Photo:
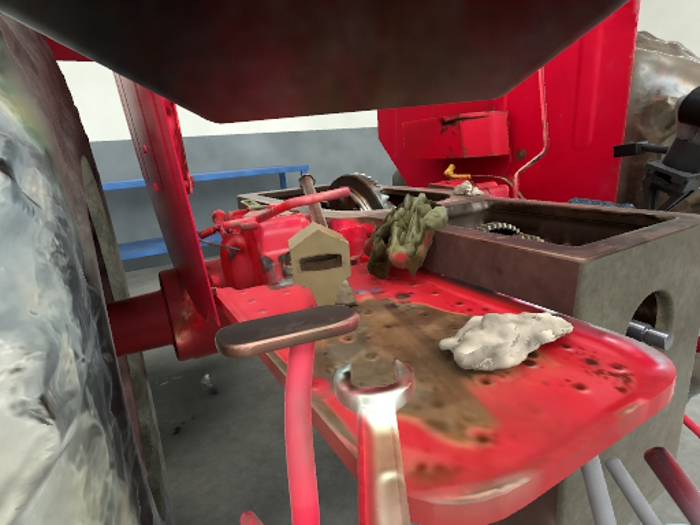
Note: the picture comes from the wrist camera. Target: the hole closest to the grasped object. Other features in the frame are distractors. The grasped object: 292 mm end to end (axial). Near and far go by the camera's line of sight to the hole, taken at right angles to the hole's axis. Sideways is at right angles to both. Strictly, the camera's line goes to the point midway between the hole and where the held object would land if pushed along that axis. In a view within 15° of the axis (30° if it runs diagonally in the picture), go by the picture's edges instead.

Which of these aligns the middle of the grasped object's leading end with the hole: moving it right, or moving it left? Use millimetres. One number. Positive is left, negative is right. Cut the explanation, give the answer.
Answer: 3.6
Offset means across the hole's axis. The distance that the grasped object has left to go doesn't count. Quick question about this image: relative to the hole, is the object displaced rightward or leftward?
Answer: It's displaced rightward.
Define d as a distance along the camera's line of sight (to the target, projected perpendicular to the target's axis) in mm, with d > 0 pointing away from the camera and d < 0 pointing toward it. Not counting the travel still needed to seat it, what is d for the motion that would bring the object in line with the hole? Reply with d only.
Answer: 3.2
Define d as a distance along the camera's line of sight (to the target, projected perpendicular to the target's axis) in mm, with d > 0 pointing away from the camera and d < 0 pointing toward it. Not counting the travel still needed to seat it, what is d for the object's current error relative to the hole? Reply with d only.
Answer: -3.2
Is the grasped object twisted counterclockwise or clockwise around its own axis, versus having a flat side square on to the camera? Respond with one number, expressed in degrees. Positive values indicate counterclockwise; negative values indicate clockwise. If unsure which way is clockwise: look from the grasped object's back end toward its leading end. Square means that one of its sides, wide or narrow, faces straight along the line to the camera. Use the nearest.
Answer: 1
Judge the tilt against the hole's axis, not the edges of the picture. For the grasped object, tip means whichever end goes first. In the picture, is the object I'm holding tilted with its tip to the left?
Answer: No
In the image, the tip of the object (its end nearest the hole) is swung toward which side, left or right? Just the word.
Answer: right
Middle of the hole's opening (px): (321, 262)
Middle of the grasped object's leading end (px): (372, 364)
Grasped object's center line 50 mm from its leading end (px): (378, 441)
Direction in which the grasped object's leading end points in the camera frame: [0.02, -0.30, 0.95]
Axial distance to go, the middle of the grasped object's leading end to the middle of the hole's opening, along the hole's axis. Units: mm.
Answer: Unclear at this size: probably 178 to 218 mm. A closer look would settle it.
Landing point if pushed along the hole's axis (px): (323, 258)
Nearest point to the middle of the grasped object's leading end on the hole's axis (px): (368, 373)
